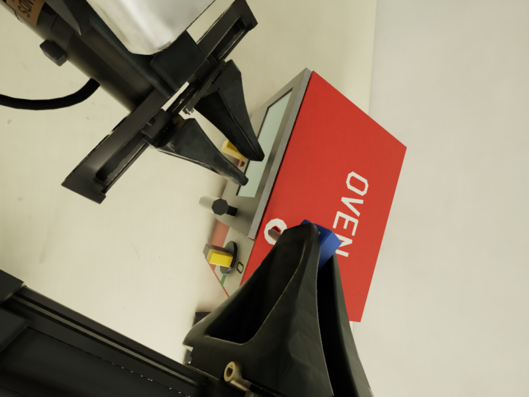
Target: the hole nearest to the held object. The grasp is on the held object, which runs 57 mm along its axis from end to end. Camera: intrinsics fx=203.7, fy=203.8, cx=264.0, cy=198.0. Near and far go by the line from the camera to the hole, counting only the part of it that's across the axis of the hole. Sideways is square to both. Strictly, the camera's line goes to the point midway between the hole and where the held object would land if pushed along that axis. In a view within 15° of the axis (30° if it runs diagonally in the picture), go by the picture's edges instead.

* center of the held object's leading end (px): [269, 230]
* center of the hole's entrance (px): [276, 231]
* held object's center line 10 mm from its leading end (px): [274, 234]
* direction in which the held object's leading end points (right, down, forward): [-0.37, -0.14, 0.92]
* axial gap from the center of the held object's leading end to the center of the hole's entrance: 3 mm
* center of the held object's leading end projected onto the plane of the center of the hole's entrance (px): [267, 230]
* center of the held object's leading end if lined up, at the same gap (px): [278, 232]
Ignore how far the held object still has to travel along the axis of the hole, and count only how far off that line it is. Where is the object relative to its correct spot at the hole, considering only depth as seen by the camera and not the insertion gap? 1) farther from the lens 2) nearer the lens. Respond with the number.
2
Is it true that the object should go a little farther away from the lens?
Yes
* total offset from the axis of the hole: 8 mm
